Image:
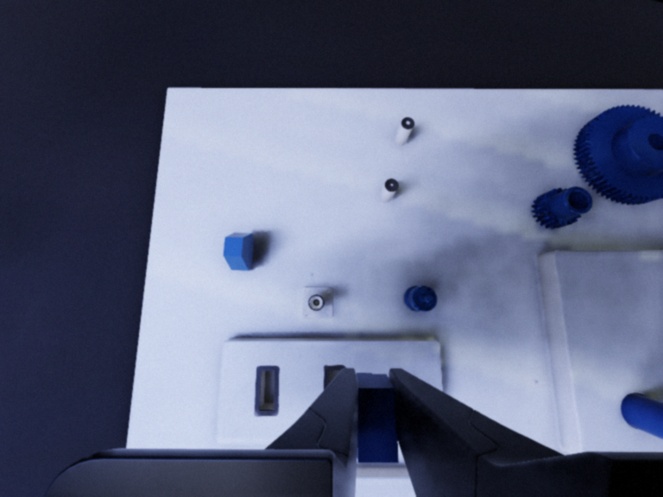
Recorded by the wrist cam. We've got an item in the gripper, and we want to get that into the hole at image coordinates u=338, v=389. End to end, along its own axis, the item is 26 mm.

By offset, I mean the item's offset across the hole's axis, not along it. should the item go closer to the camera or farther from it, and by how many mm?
farther from the camera, 6.3 mm

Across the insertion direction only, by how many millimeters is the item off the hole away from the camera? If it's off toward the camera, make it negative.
-6.3 mm

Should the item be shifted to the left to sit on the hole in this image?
Yes

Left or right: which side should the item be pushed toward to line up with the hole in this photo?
left
